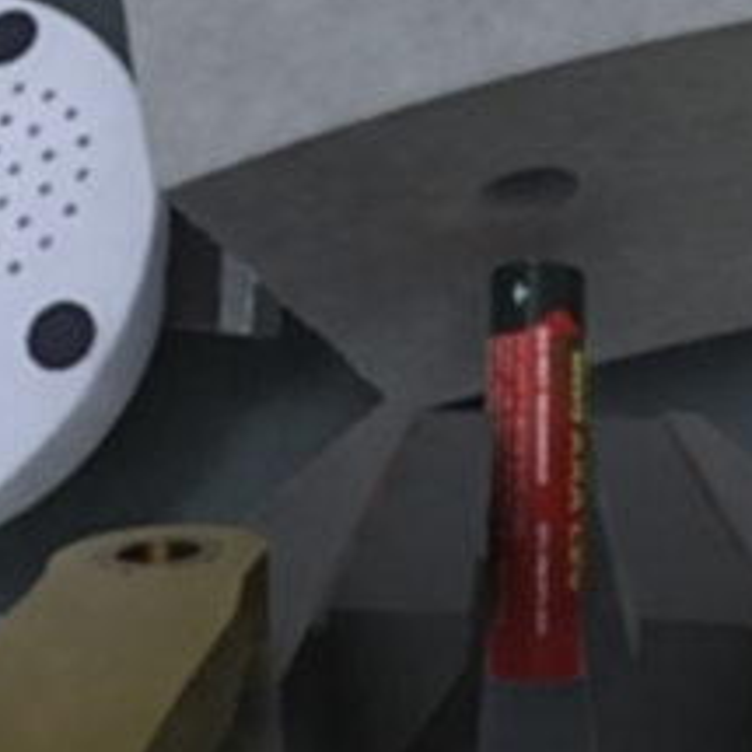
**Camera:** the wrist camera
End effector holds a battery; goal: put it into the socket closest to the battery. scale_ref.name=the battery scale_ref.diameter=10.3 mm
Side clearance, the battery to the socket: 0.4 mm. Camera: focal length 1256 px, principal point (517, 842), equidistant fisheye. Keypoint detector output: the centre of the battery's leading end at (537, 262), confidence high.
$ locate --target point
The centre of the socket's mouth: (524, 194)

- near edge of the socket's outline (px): (518, 170)
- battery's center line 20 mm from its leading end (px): (535, 447)
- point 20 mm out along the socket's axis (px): (571, 373)
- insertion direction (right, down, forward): [-0.22, -0.97, -0.05]
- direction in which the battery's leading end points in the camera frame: [0.01, -0.97, -0.23]
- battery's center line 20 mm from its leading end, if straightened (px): (581, 437)
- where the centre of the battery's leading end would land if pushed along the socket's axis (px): (527, 227)
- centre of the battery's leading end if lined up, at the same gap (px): (534, 231)

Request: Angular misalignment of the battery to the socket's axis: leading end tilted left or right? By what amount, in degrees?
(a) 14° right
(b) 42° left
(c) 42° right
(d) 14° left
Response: a

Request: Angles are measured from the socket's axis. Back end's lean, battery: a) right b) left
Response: b

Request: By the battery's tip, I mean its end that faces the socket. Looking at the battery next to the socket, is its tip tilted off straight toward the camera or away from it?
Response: Its tip is tilted off toward the camera.

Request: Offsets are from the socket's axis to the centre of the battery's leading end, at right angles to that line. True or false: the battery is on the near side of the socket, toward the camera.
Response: False

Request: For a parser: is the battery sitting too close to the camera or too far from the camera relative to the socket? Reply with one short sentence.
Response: It is too far from the camera.
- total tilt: 17°
